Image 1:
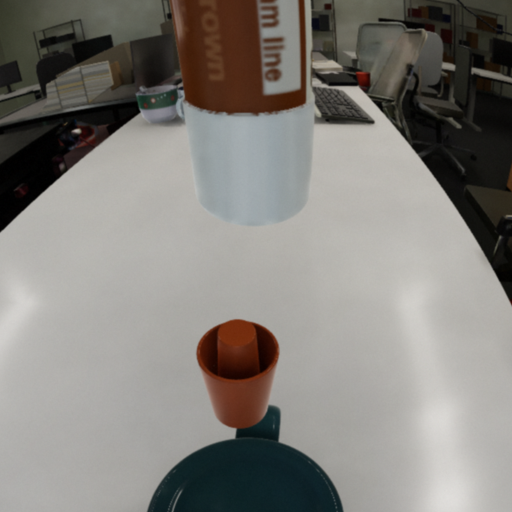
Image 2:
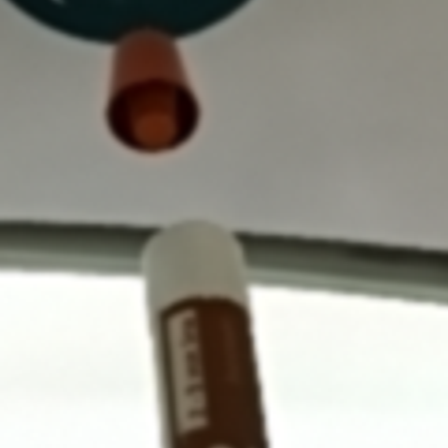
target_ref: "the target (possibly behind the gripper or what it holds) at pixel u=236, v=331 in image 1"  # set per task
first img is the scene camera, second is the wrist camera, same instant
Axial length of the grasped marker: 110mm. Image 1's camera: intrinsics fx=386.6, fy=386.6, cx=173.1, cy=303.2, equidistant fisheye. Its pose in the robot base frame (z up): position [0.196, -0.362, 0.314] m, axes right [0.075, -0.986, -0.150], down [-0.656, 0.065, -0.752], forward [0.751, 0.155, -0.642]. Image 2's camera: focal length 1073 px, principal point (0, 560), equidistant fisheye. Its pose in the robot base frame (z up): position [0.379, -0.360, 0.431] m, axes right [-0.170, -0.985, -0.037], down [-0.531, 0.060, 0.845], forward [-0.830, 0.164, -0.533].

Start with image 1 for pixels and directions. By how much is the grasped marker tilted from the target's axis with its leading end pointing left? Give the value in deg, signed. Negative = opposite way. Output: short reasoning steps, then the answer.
Leading end at (252, 194)
20 mm back along its center line: (247, 69)
If it were straight, that would be at (242, 66)
The difference has a component of 3.4 px right
At about 7.52 px/mm, that's 3.4 / 7.52 = 0.5 mm
Its tail end leans asin(0.5 / 20) = 1° that way, so its leading end points left
=> +1

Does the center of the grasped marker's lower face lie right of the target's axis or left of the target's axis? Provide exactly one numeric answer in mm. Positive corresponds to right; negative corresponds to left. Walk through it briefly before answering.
Leading end at (252, 194), target at (236, 331)
Gap along the axis ≈ 33.3 mm
Pushed straight on, it lands at (256, 342)
Its miss has a component of 19.7 px right
Scale that way ≈ 4.7 px/mm
Offset = 19.7 / 4.7 = 4.2 mm
=> +4.2

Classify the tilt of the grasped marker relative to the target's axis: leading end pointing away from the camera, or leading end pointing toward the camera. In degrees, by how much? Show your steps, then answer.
If it were straight, the grasped marker would be seen about 65° from end-on
It's seen about 57° from end-on
Its tail end leans 65 - 57 = 8° toward the camera, so its leading end points away from the camera
=> away, 8°

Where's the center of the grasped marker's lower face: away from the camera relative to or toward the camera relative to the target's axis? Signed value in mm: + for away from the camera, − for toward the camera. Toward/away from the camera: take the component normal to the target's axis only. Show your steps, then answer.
Image 1: leading end at (252, 194), target at (236, 331)
Image 2: leading end at (191, 252), target at (154, 131)
Let g be the gap along the axis, d the offset away from image 1's camera, and s the offset to the right in image 1
s ≈ 4.2 mm
In image 1 it looks 21.0 mm out along the axis: 0.7 g + 0.71 d - 0.03 s = 21.0
In image 2 it looks 21.9 mm out along the axis: 0.57 g - 0.82 d + 0.05 s = 21.9
Solving: g = 33.4 mm, d = -3.2 mm
=> -3.2

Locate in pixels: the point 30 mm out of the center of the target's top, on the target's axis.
(227, 205)

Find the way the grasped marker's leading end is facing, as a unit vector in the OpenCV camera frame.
[0.14, 0.66, 0.74]

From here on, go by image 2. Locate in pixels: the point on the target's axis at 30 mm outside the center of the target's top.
(166, 227)

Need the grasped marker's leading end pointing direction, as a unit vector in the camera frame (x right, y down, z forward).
[0.00, -0.91, 0.42]

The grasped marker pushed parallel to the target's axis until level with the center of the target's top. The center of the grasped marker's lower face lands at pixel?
(176, 143)

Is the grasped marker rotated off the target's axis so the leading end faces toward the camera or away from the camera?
toward

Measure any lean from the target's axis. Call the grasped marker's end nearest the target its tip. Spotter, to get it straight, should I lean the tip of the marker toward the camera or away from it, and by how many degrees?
Away from the camera, 8°
